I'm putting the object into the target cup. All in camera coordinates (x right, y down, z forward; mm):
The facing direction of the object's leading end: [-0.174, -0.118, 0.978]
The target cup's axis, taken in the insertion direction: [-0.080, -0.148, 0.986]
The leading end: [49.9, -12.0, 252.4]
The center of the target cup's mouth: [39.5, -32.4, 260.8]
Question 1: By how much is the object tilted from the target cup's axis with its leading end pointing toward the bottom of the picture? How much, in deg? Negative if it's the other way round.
2

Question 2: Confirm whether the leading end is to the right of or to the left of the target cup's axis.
right

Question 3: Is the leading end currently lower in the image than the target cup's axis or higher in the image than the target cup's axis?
lower

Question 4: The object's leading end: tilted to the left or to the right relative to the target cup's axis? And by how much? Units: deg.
5° left
